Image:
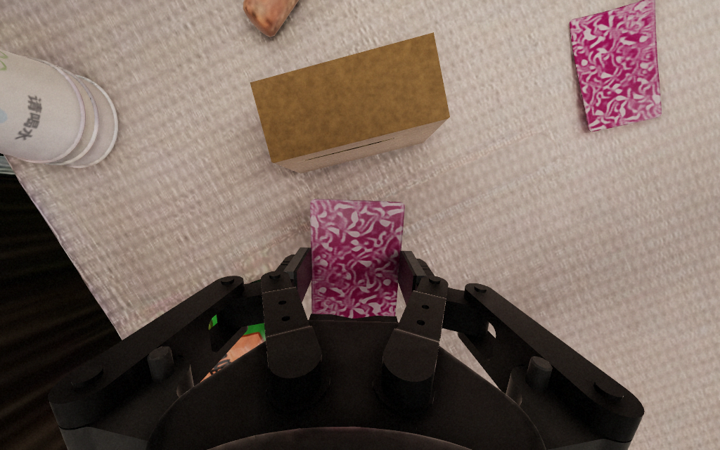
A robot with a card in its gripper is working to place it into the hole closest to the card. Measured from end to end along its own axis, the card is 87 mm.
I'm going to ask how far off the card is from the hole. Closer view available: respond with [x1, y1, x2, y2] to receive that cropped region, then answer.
[240, 80, 510, 350]
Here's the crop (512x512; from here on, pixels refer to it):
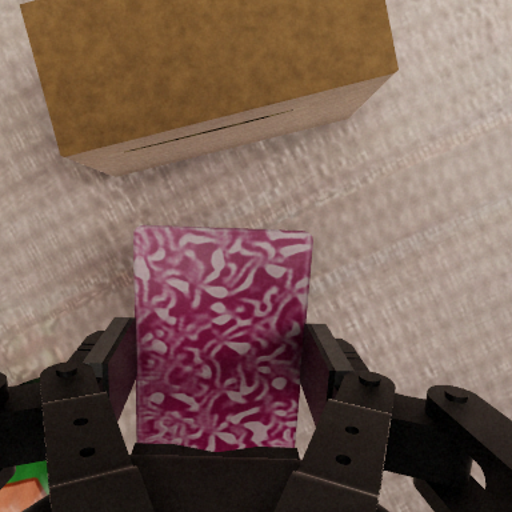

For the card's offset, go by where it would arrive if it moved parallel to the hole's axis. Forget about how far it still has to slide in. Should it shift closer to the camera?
No

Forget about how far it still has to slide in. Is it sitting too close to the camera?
Yes

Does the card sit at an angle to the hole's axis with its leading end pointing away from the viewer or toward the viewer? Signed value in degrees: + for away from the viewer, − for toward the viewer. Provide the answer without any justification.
-10

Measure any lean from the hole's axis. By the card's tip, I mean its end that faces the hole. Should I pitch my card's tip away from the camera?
Yes.

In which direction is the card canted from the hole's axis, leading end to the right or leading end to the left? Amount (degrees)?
right, 15 degrees

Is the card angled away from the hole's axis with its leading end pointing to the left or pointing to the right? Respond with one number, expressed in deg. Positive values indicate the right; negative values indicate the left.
15

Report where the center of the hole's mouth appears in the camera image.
(207, 131)

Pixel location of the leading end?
(223, 227)

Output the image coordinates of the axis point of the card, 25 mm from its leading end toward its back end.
(221, 302)

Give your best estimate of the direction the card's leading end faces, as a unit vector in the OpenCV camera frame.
[0.04, -0.96, -0.26]

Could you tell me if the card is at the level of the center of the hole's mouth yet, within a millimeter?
no

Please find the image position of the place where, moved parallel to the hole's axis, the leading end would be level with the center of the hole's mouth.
(199, 124)

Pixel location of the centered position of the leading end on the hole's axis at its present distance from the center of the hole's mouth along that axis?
(230, 226)

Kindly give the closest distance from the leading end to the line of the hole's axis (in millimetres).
12.8 mm
